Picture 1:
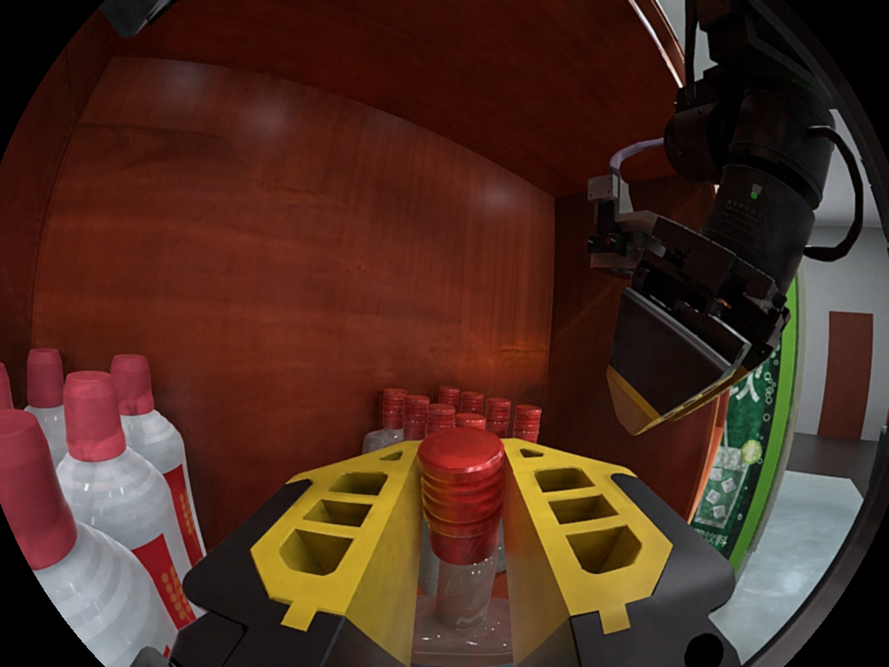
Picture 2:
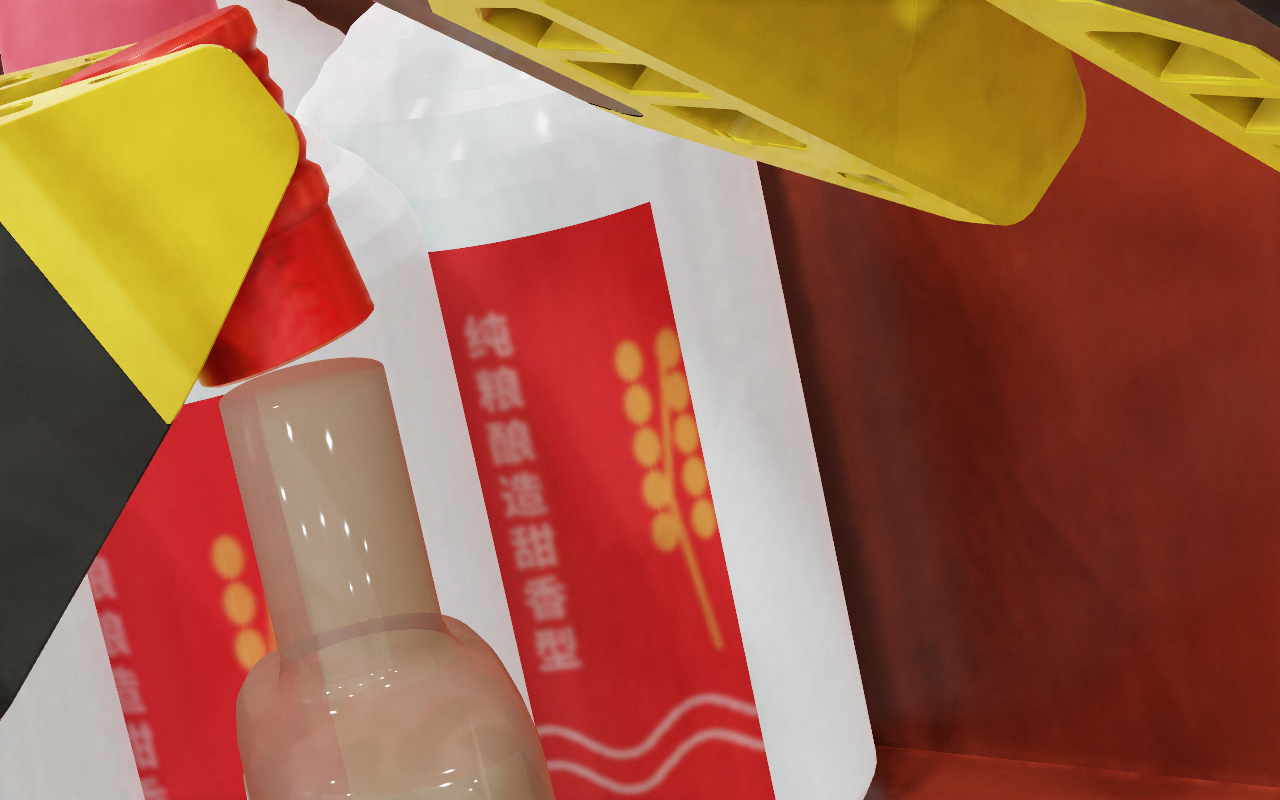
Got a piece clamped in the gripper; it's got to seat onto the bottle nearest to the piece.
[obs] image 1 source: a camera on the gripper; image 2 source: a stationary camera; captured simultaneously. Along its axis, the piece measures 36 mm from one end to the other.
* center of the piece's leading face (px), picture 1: (464, 542)
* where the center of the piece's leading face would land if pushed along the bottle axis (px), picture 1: (463, 550)
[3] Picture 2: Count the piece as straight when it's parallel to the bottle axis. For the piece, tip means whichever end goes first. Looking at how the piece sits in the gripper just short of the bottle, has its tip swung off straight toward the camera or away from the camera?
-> Its tip has swung 7° toward the camera.
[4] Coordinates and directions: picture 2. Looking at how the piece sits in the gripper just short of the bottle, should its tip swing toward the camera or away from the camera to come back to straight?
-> Its tip should swing 7° away from the camera.
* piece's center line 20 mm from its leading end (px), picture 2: (213, 183)
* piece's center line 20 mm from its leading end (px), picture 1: (462, 494)
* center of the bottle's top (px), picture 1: (470, 550)
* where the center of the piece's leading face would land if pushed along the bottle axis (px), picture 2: (297, 381)
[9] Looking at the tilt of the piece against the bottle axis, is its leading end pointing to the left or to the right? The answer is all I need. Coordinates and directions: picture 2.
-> right
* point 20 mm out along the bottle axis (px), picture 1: (477, 498)
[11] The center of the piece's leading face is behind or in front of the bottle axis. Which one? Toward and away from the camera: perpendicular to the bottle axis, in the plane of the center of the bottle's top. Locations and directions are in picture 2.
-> behind
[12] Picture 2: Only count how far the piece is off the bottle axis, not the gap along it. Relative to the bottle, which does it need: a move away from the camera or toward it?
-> toward
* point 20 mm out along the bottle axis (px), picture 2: (260, 210)
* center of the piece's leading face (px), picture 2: (289, 349)
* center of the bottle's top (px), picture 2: (301, 385)
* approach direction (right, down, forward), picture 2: [0.20, 0.94, 0.28]
